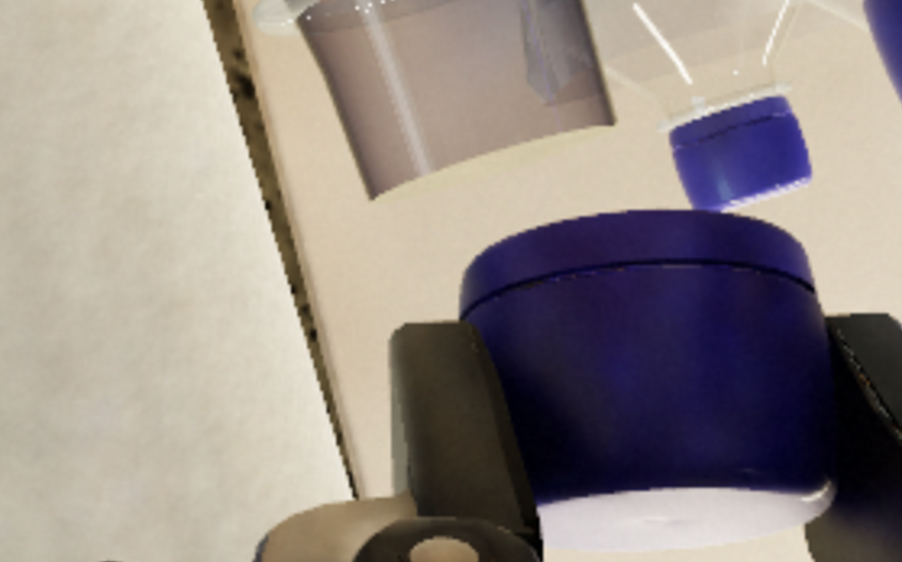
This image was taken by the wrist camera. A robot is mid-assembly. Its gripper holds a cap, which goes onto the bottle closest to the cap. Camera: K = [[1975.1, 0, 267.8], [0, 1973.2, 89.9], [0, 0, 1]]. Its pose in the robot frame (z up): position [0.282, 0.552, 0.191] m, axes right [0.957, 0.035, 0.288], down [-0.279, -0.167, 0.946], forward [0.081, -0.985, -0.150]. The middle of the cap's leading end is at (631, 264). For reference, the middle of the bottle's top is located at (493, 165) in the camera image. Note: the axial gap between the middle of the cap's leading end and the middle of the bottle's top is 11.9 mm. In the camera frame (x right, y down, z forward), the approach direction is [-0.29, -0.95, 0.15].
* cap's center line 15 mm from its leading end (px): (648, 438)
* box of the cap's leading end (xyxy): [459, 205, 807, 315]
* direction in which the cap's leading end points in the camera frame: [-0.02, -0.92, 0.40]
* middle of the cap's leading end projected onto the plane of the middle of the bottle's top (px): (587, 132)
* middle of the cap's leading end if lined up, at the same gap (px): (534, 294)
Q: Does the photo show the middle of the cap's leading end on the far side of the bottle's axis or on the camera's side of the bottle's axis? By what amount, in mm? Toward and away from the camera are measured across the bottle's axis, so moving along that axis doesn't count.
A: Unclear from this view: somewhere between 16.0 mm to the camera's side and 2.0 mm to the camera's side. A closer look or another angle would help.
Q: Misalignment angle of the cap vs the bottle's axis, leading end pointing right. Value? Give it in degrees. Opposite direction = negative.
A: 12.3
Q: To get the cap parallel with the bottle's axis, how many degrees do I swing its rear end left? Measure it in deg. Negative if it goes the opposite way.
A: -12.3
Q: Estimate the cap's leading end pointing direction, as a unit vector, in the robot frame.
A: [0.27, -0.24, -0.93]
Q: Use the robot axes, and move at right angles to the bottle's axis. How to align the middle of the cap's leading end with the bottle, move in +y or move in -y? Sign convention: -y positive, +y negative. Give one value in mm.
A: 5.5
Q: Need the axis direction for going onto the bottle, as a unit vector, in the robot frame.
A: [0.00, 0.00, -1.00]
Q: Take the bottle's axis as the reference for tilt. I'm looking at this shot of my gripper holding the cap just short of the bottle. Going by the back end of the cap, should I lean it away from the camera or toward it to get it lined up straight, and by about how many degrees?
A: Away from the camera, 17.4°
